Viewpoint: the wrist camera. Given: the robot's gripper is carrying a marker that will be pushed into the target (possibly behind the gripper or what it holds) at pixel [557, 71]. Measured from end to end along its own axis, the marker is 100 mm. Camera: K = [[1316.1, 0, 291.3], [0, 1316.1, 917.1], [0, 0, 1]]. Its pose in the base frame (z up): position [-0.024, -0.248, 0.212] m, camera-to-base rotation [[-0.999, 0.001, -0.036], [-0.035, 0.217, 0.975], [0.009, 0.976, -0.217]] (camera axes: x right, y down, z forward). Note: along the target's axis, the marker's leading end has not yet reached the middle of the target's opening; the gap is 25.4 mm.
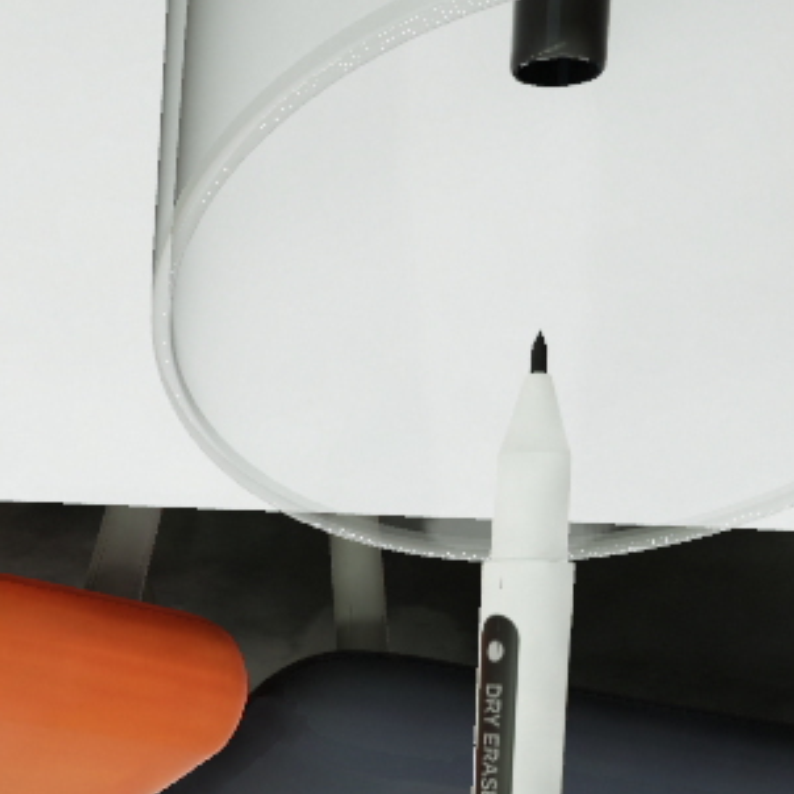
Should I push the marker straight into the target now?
Not yet. Tilt the marker's tail end 5° away from the camera, pivoting on its leading end. Then slide it straight in.
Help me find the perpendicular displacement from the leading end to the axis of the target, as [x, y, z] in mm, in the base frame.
[-0.2, -0.3, 0.2]
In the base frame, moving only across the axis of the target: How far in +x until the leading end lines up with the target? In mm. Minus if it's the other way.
-0.2
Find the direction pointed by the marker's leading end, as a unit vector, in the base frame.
[-0.01, -0.41, -0.91]
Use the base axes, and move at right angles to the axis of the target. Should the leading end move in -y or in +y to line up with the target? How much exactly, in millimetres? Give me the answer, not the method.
0.3 mm -y
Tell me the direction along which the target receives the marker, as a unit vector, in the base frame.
[0.00, -0.48, -0.88]
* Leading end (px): [540, 328]
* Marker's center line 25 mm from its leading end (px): [528, 556]
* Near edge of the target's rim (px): [558, 57]
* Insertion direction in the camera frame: [0.01, -0.96, -0.28]
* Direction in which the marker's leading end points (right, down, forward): [0.02, -0.98, -0.20]
